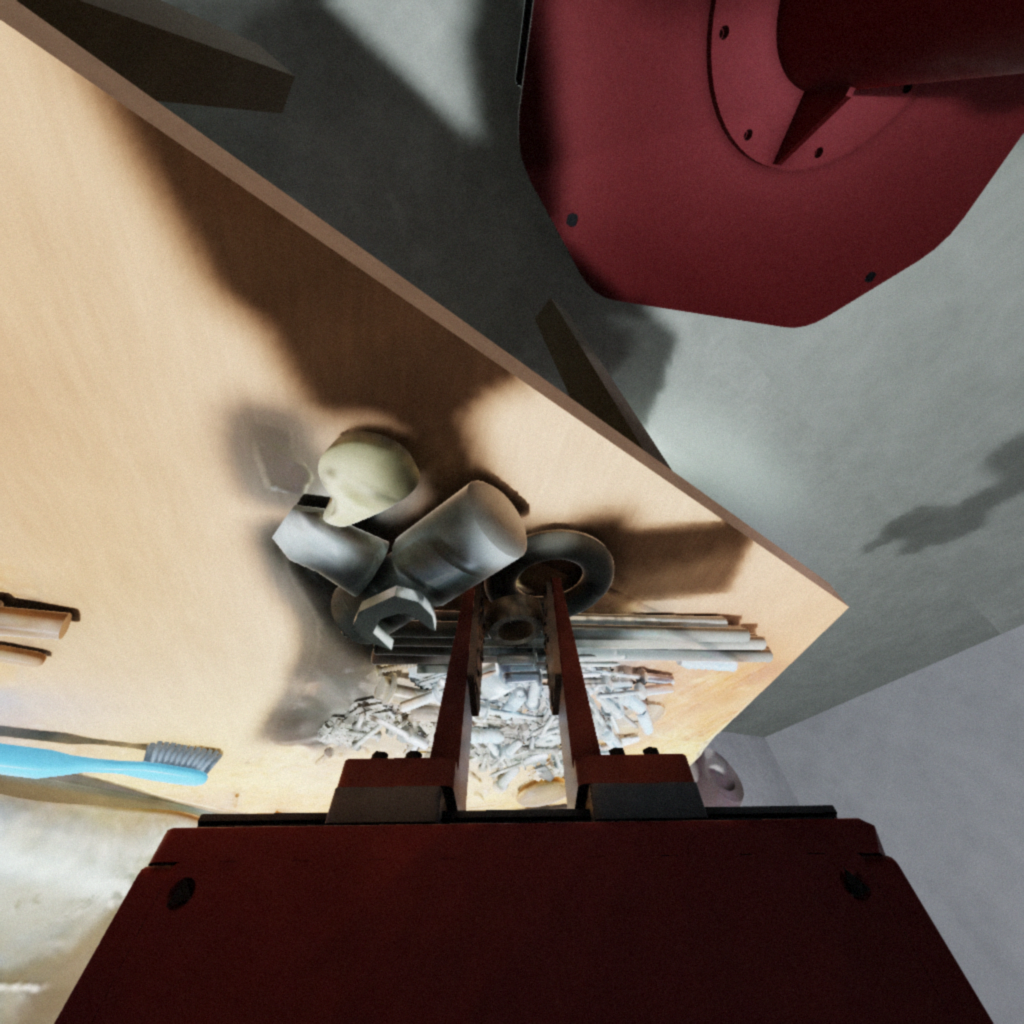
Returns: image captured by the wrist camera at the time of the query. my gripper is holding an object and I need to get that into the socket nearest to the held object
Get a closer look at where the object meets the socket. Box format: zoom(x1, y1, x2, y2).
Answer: zoom(370, 460, 610, 700)
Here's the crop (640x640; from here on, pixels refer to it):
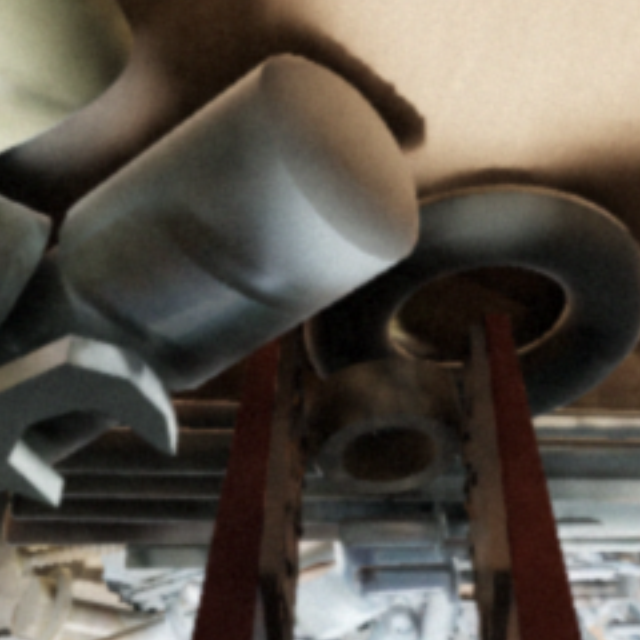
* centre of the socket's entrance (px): (484, 343)
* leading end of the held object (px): (382, 406)
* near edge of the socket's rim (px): (475, 268)
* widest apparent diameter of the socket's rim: 228 px
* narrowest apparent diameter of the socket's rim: 140 px
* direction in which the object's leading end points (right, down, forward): [-0.11, -0.67, 0.73]
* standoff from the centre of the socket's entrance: 3 mm
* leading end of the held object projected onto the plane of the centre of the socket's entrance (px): (379, 387)
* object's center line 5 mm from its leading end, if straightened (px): (386, 435)
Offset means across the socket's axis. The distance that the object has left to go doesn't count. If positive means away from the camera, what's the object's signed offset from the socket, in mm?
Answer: +6 mm
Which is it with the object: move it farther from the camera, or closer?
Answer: Move it closer to the camera, 6 mm.
